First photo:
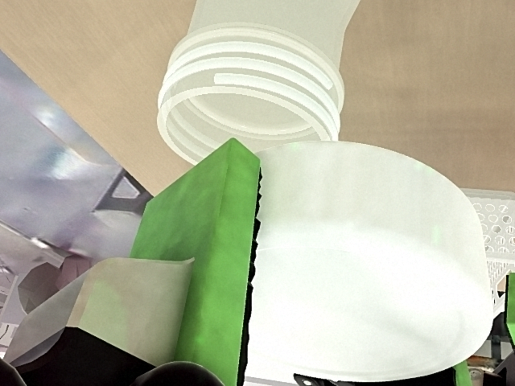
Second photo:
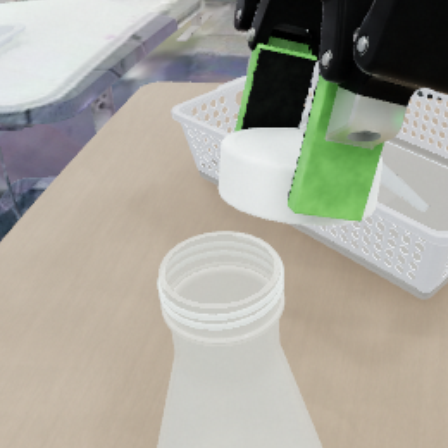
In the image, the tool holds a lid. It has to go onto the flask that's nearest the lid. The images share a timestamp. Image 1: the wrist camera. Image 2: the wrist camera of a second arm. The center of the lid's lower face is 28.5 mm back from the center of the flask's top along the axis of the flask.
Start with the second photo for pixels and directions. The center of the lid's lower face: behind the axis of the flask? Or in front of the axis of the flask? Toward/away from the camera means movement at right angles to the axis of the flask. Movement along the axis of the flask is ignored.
Behind
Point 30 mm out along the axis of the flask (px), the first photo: (219, 251)
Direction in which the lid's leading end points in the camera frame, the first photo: [0.18, -0.75, 0.64]
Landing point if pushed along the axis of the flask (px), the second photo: (297, 261)
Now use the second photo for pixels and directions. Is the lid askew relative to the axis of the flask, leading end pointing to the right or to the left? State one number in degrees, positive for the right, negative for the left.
-7.2
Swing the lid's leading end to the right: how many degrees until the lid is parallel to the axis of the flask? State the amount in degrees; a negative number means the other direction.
7.2
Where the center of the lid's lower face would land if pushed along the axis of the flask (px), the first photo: (347, 120)
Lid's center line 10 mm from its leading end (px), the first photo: (328, 281)
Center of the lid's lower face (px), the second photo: (297, 196)
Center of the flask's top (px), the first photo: (243, 141)
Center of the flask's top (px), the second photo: (219, 266)
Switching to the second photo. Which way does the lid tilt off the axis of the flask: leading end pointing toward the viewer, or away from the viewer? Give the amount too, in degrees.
13.2° toward
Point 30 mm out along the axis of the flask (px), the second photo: (213, 198)
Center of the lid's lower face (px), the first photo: (333, 238)
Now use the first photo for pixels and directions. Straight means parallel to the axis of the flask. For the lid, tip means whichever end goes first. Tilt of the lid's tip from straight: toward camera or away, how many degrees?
Away, 15.0°
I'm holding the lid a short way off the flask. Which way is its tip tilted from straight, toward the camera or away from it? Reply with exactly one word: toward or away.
away
